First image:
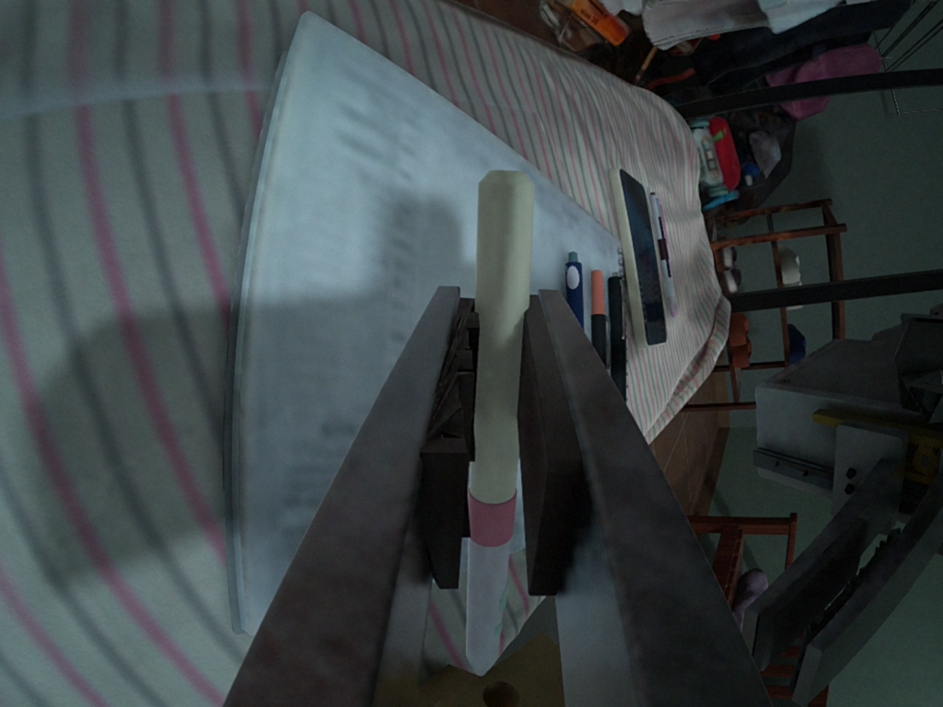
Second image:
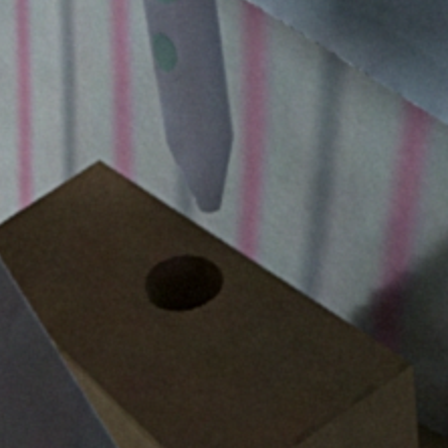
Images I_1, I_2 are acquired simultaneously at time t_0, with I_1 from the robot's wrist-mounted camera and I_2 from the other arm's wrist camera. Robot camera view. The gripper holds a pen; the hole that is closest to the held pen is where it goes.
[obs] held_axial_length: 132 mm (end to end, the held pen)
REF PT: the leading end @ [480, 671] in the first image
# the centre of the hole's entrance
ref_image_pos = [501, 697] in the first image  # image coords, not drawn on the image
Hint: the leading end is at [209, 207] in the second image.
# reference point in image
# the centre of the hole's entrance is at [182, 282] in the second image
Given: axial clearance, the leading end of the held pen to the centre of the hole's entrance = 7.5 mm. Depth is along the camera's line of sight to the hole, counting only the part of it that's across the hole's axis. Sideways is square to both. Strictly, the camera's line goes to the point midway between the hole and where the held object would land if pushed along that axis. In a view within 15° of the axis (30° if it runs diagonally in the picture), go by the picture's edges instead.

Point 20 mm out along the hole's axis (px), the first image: [517, 670]
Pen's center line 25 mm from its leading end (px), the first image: [483, 628]
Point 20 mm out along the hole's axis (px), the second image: [157, 185]
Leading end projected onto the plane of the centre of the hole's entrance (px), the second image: [217, 242]
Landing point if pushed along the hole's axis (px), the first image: [475, 681]

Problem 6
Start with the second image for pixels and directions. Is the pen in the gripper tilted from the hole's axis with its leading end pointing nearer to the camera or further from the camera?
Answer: Nearer

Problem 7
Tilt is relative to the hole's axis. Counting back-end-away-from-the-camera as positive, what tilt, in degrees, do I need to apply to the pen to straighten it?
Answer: -9 degrees

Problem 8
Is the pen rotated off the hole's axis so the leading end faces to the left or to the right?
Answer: Left

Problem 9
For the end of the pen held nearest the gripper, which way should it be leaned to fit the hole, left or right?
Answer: left

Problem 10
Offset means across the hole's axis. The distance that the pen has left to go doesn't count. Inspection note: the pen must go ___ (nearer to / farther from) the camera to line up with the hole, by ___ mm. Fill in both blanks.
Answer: Nearer to, 7 mm

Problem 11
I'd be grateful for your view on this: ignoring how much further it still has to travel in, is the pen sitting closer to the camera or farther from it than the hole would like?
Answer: farther
